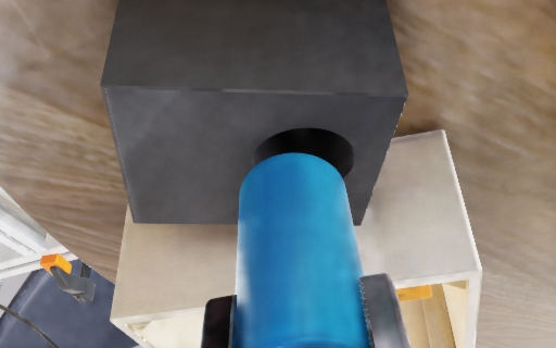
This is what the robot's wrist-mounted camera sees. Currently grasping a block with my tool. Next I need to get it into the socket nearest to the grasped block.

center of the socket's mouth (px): x=303, y=162
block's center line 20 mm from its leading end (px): x=296, y=245
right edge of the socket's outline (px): x=355, y=158
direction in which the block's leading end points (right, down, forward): [-0.03, -0.58, 0.81]
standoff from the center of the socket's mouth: 13.0 mm
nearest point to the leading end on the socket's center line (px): x=306, y=199
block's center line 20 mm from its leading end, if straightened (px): x=296, y=261
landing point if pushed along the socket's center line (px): x=290, y=158
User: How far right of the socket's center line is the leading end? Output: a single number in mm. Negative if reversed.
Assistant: -3.8
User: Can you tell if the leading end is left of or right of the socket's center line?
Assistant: left
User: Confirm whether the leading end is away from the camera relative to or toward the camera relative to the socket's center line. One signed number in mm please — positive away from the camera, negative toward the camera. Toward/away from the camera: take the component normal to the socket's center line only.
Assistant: -1.9
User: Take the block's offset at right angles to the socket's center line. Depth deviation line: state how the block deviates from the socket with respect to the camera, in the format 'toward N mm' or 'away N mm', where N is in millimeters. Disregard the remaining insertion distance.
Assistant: toward 1.9 mm
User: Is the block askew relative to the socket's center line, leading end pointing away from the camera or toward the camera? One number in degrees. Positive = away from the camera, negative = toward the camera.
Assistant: 18
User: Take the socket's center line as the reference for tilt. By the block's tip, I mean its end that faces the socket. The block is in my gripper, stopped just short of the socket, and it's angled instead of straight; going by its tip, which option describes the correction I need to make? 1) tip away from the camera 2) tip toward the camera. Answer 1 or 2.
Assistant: 2
